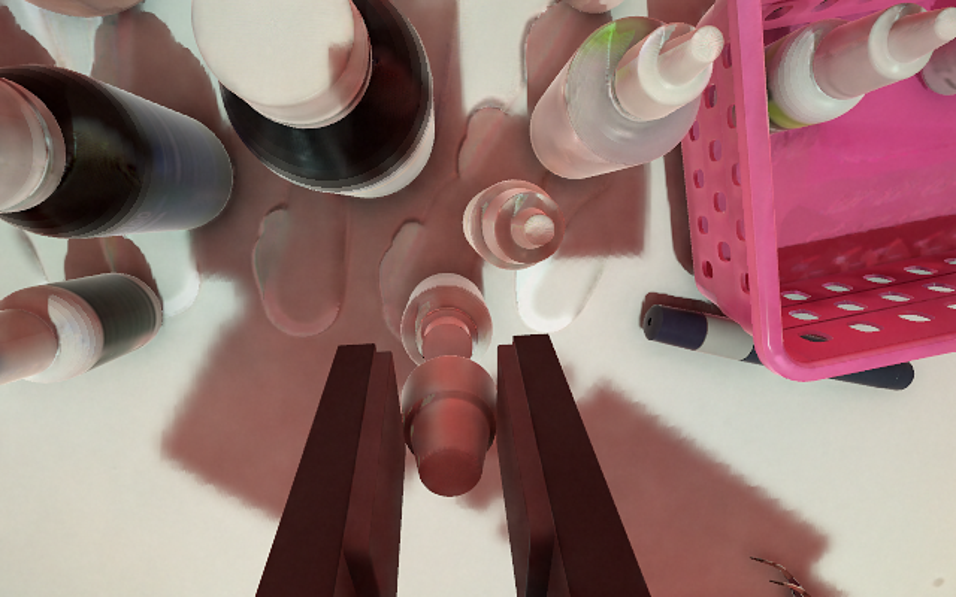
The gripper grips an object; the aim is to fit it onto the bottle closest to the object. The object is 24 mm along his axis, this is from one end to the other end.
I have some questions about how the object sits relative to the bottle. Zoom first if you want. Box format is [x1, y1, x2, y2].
[310, 310, 570, 570]
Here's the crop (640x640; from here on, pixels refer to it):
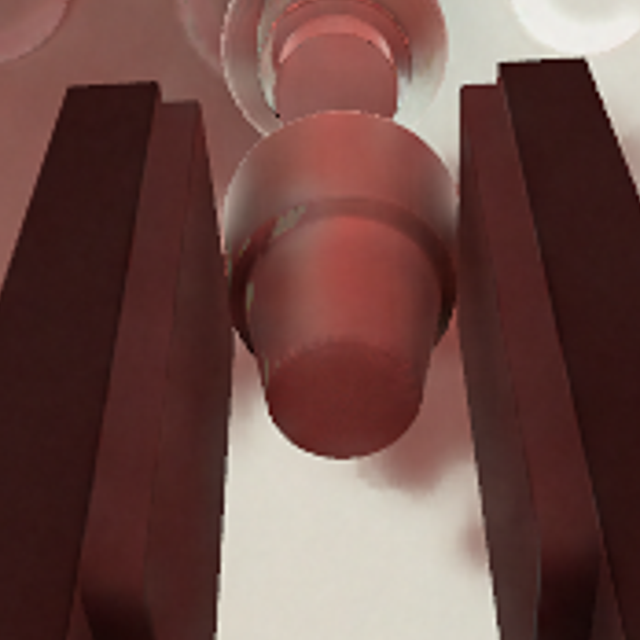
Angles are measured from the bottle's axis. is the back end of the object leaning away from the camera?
yes
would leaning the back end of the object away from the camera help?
no
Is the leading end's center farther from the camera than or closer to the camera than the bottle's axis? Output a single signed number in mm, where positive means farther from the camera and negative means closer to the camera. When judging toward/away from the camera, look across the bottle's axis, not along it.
+0.3
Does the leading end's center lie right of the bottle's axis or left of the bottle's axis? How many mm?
Right, 0.3 mm
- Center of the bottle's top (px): x=336, y=93
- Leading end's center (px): x=341, y=214
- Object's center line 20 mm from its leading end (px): x=344, y=362
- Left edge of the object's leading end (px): x=223, y=218
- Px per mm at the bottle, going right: 8.8
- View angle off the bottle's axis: 16°
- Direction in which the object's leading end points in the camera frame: [-0.07, -0.31, 0.95]
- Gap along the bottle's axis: 35.2 mm
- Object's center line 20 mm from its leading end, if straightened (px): x=344, y=327
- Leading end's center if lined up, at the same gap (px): x=338, y=211
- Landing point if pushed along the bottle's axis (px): x=339, y=96
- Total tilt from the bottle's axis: 8°
